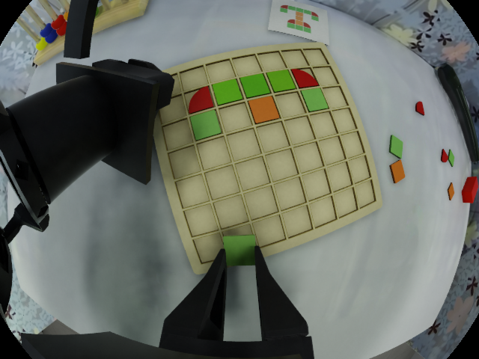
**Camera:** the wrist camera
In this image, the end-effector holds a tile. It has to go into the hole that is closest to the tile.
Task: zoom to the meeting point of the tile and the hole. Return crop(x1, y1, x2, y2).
crop(180, 190, 280, 290)
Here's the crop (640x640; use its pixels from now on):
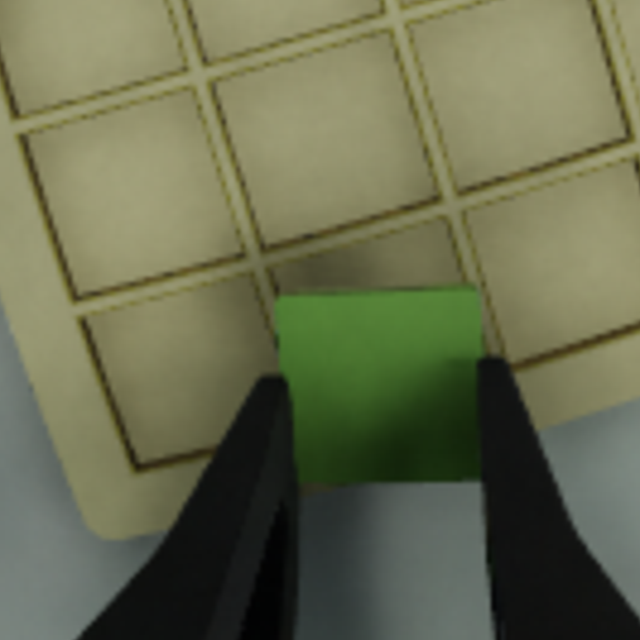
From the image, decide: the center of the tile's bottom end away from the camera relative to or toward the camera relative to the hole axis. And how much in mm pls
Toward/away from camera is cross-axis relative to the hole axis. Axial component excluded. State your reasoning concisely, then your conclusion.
Leading end at [386, 382], hole at [382, 325]
Gap along the axis ≈ 26.9 mm
Pushed straight in, it lands at [377, 322]
Its miss has a component of 3.5 px toward the camera
Scale that way ≈ 6.43 px/mm
Offset = 3.5 / 6.43 = 0.5 mm
So: 0.5 mm toward
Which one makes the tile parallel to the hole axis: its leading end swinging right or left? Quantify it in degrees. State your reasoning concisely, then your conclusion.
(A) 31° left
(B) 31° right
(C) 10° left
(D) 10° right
Leading end at [386, 382]
10 mm back along its center line: [374, 404]
If it were straight, that would be at [389, 410]
The difference has a component of 14.6 px left
At about 8.63 px/mm, that's 14.6 / 8.63 = 1.7 mm
Its rear end leans asin(1.7 / 10) = 10° that way, so its leading end points right
So: C
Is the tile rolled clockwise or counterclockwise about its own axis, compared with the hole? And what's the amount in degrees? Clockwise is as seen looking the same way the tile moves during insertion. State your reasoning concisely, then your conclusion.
Across its leading end, its midline runs from [287, 384] to [486, 378]
Matched to the hole, that would run from [291, 403] to [483, 358]
So it's rolled about 12° clockwise
So: 12° clockwise
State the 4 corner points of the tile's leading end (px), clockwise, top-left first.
[279, 289], [480, 280], [492, 471], [295, 475]
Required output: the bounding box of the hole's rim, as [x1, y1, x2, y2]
[268, 217, 493, 426]
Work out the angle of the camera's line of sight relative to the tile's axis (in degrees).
17
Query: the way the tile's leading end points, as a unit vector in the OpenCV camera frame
[0.14, 0.10, 0.99]
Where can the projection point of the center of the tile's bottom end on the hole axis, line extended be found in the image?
[391, 385]
